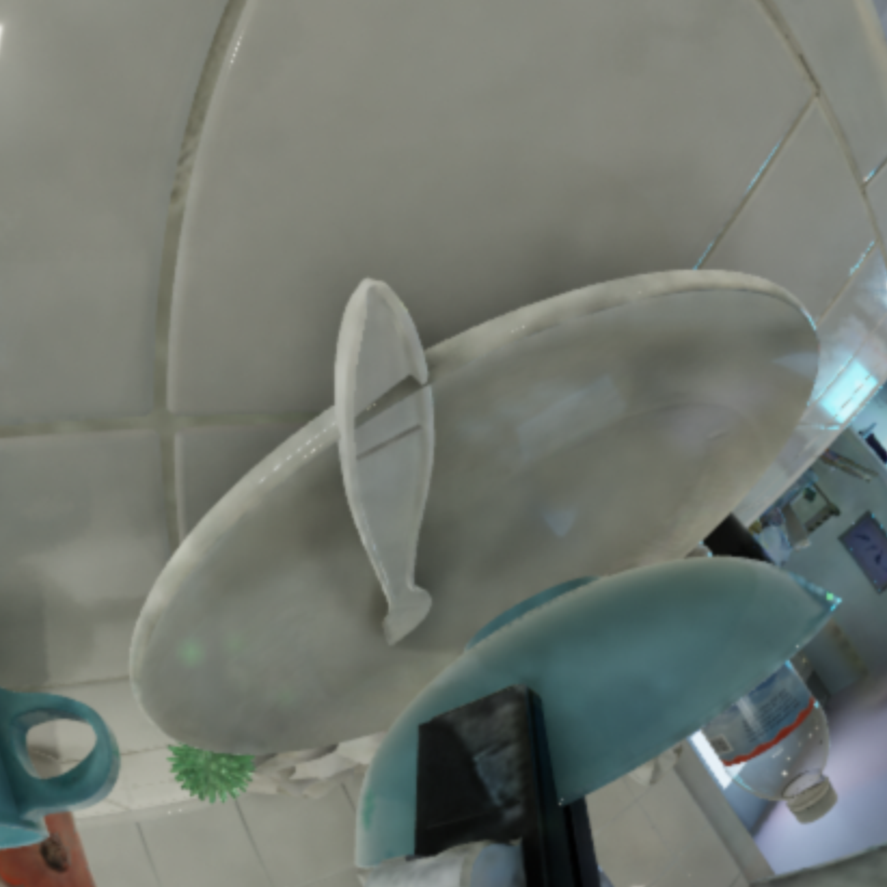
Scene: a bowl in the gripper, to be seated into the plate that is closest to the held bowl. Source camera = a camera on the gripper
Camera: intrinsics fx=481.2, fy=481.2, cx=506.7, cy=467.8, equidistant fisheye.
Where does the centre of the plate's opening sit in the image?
(534, 607)
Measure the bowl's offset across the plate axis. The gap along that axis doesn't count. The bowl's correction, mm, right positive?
2 mm
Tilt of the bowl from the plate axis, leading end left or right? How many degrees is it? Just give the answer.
Right, 2°
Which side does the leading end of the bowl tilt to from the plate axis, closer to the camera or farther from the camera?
Farther
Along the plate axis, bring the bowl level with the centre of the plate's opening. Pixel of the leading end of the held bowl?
(530, 610)
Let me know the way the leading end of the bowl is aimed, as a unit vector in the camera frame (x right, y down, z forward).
[-0.44, -0.71, 0.55]
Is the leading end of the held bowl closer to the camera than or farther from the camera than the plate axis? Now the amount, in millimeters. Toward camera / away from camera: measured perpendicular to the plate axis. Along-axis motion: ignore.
Hard to tell from this view: probably between 4 mm closer and 8 mm farther. I'd look again from closer, or from another side.
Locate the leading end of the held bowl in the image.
(537, 621)
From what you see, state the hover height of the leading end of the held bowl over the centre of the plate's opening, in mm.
4 mm
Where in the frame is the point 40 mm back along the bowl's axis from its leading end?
(603, 737)
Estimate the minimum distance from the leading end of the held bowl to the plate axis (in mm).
2 mm
